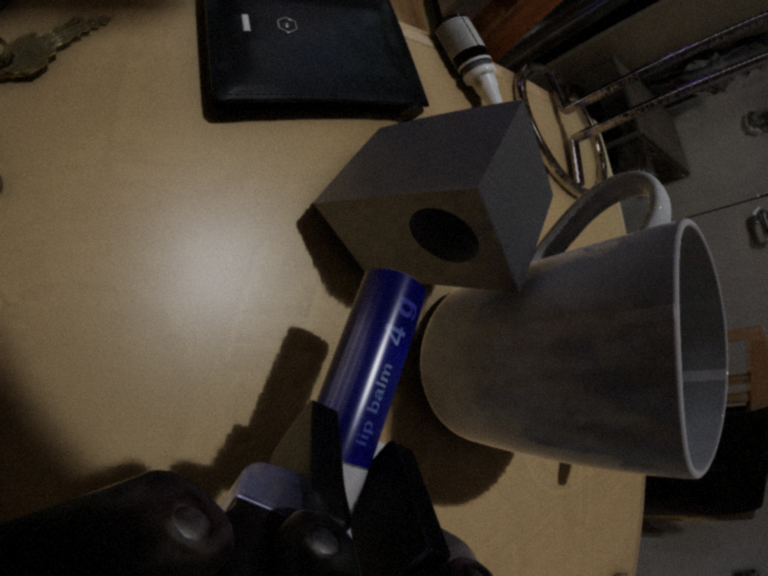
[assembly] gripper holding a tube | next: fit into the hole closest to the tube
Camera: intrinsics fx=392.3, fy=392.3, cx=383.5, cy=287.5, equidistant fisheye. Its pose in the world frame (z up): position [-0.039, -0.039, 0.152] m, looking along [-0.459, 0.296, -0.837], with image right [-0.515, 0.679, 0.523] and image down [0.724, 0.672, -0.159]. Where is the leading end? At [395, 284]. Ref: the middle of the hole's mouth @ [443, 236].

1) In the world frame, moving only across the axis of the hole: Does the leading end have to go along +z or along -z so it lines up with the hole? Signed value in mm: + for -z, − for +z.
-1.2

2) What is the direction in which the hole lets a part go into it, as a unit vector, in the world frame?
[-1.00, -0.06, 0.00]

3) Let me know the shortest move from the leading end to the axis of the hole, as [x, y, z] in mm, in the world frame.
[-0.3, 5.4, 1.2]

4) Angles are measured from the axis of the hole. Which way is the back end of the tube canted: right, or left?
It's canted right.

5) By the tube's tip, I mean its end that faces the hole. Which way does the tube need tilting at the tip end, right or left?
Right

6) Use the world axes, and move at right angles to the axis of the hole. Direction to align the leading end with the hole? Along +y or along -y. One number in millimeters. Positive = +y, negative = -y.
5.4

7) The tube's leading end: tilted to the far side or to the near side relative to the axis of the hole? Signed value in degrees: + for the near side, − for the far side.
2

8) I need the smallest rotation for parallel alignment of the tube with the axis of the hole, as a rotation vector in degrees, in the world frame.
[0, 2, -11]
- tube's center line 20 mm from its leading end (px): [373, 346]
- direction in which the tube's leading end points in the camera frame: [0.31, -0.86, 0.41]
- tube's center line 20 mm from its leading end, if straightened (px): [361, 339]
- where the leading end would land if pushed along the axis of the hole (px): [429, 226]
